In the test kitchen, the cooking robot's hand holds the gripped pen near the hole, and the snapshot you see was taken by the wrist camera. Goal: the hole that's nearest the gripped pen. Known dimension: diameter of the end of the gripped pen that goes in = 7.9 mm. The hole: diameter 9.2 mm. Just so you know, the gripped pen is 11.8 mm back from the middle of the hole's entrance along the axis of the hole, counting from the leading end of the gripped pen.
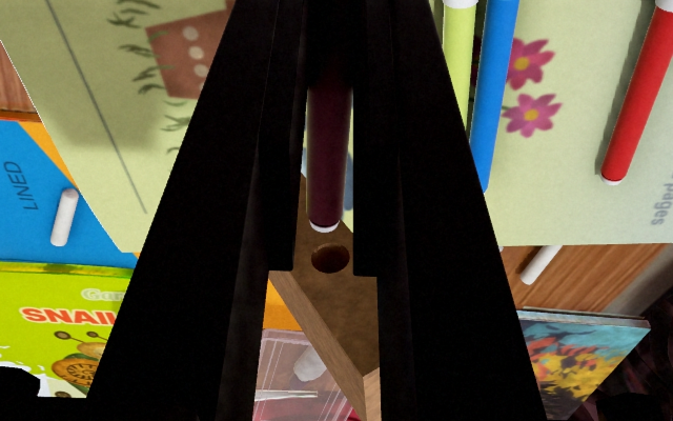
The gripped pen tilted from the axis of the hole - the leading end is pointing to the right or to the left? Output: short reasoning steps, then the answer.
Leading end at (324, 224)
50 mm back along its center line: (332, 28)
If it were straight, that would be at (295, 14)
The difference has a component of 34.3 px to the right
At about 6.36 px/mm, that's 34.3 / 6.36 = 5.4 mm
Its rear end leans asin(5.4 / 50) = 6° that way, so its leading end points to the left
=> Left

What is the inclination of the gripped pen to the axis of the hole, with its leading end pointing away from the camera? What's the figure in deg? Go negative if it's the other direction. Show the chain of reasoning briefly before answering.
If it were straight, the gripped pen would be seen about 43° from end-on
It's seen about 37° from end-on
Its rear end leans 43 - 37 = 6° nearer to the camera, so its leading end points further from the camera
=> 6

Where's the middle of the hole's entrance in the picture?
(330, 257)

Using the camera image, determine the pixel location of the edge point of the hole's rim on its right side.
(349, 255)

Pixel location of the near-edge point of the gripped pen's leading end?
(325, 236)
